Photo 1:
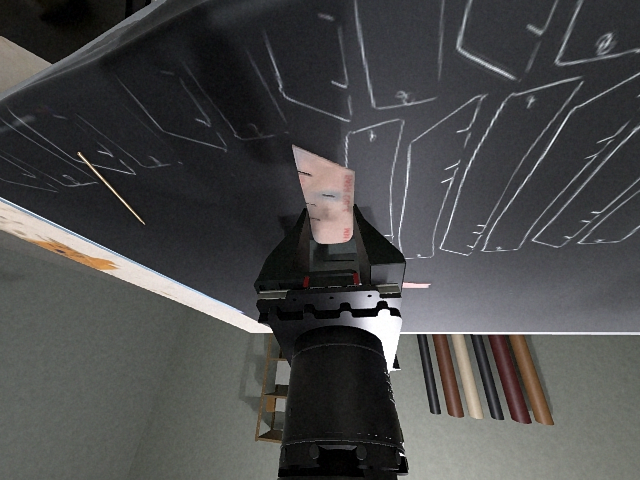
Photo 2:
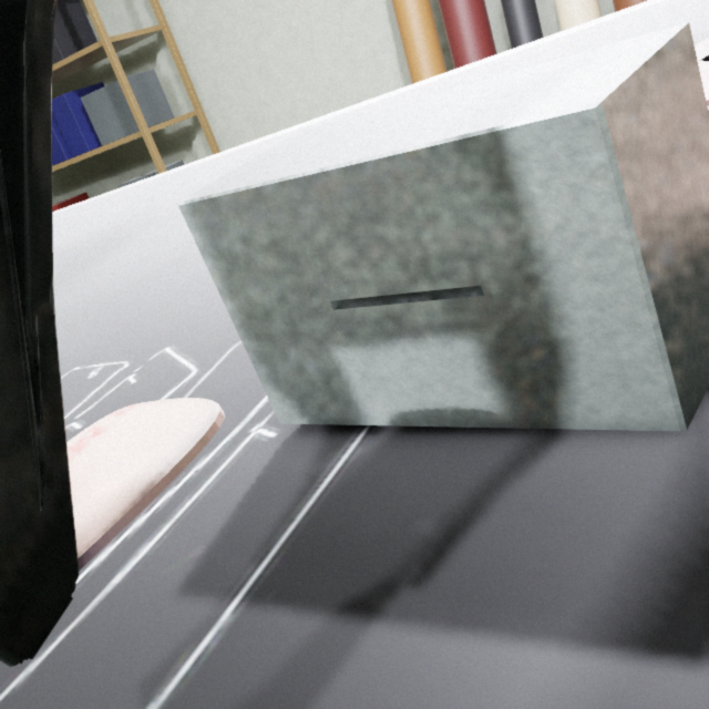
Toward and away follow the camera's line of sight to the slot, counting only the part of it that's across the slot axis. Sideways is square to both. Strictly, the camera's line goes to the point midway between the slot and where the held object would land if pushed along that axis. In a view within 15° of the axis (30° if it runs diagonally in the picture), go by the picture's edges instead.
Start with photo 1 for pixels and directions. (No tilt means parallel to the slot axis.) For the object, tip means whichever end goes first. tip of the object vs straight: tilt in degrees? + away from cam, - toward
-5°
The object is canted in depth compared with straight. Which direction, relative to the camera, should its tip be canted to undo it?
Away from the camera
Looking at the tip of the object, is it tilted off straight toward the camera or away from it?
Toward
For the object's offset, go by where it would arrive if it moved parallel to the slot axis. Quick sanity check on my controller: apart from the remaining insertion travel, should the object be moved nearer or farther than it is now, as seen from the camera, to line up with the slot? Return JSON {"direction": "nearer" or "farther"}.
{"direction": "farther"}
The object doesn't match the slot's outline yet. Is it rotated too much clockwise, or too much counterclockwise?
It's rotated too much counterclockwise.
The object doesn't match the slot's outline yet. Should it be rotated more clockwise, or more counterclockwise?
It should be rotated more clockwise.
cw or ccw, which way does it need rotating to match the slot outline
cw
